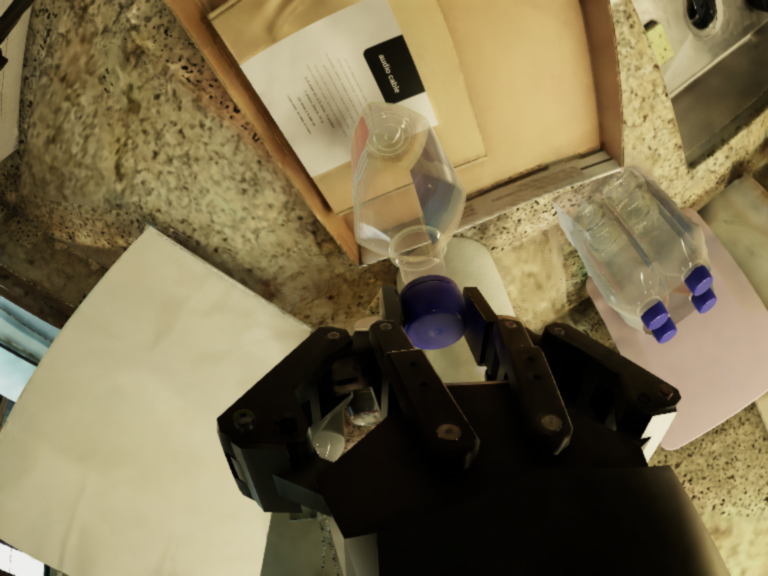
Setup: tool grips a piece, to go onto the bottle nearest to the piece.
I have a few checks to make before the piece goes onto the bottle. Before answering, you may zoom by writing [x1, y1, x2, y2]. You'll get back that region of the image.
[360, 240, 480, 360]
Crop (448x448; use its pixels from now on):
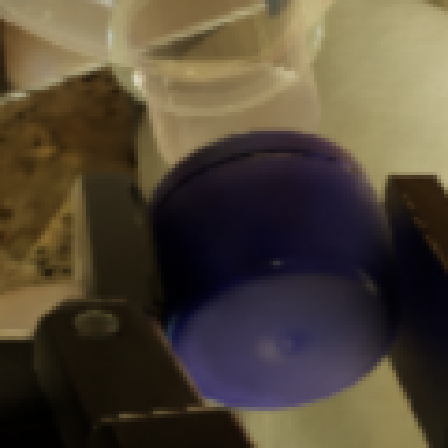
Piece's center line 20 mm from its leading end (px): (282, 333)
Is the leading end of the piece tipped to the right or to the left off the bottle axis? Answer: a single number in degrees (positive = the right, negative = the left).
1.9
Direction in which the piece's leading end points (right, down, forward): [-0.05, -0.69, 0.72]
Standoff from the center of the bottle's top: 15 mm
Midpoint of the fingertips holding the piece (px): (258, 236)
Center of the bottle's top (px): (238, 126)
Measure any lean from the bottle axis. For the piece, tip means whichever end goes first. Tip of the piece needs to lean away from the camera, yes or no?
No
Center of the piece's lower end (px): (259, 212)
